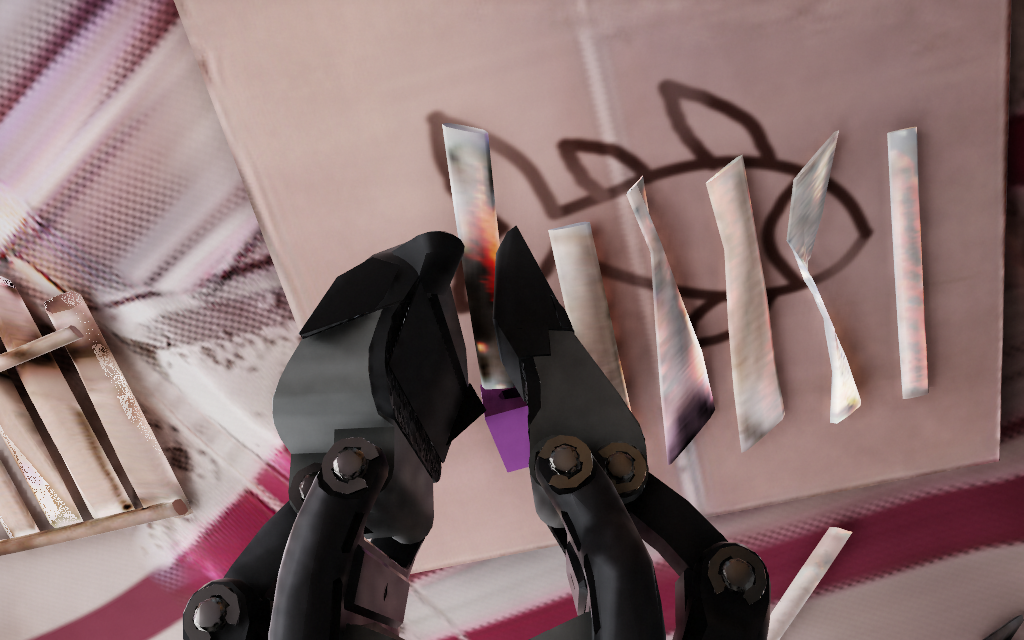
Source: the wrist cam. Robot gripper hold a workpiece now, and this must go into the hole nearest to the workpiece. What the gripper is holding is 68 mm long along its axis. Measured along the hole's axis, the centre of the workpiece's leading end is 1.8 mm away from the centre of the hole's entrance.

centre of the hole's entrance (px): [517, 391]
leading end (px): [499, 386]
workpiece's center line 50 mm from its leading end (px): [477, 207]
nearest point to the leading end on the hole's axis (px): [515, 387]
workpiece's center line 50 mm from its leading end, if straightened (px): [437, 224]
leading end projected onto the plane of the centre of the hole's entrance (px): [501, 391]
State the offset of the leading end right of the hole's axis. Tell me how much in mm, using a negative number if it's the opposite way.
-4
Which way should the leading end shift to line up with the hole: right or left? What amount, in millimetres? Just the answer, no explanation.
right, 4 mm
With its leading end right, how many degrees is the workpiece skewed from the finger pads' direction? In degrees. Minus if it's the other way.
-1
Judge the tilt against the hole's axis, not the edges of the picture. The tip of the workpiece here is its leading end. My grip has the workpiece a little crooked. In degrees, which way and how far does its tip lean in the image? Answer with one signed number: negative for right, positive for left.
10°
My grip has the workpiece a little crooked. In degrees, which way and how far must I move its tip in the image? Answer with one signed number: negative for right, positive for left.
-10°
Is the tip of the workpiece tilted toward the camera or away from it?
toward
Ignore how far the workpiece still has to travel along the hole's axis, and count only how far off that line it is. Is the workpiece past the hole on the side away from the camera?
Yes
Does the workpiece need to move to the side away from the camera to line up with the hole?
No
